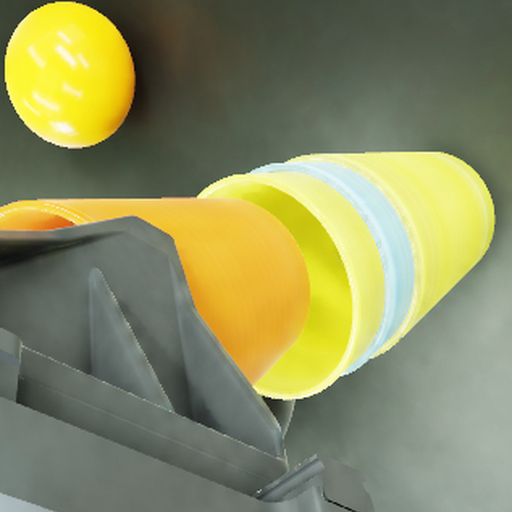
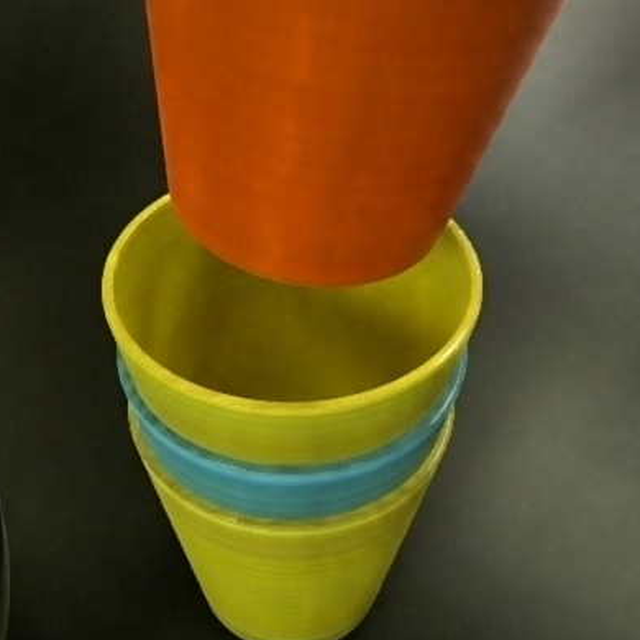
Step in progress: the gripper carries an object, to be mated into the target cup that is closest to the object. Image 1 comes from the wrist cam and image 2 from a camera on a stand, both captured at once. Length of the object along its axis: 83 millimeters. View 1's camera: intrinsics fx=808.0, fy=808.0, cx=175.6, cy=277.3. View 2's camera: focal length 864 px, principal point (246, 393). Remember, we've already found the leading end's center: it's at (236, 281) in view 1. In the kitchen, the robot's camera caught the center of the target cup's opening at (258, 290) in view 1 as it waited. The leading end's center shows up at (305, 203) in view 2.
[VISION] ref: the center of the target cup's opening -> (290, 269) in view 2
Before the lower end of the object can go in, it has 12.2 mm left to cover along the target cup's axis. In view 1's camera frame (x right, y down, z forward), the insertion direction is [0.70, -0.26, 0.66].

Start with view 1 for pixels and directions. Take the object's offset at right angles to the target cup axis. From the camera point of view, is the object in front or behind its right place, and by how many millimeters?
In front, 4.2 mm

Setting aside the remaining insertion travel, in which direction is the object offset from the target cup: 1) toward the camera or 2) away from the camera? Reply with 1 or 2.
1

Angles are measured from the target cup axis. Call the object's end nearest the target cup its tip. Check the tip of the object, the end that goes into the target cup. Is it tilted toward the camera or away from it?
Away from it

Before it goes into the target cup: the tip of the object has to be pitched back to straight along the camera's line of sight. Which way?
Toward the lens

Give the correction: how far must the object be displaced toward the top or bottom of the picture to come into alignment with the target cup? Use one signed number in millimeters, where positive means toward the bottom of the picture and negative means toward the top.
+5.3 mm

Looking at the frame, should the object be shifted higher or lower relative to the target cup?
Lower

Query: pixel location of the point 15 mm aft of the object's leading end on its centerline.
(210, 292)

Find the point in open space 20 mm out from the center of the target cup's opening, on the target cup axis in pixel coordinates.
(218, 307)

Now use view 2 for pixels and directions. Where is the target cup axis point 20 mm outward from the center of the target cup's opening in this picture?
(290, 187)

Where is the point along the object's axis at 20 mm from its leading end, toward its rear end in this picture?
(322, 112)

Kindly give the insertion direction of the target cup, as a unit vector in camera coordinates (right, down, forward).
[0.04, 0.67, 0.74]

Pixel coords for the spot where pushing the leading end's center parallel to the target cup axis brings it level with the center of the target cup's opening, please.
(304, 251)

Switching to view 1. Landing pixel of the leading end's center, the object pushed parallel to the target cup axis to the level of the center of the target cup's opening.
(260, 271)
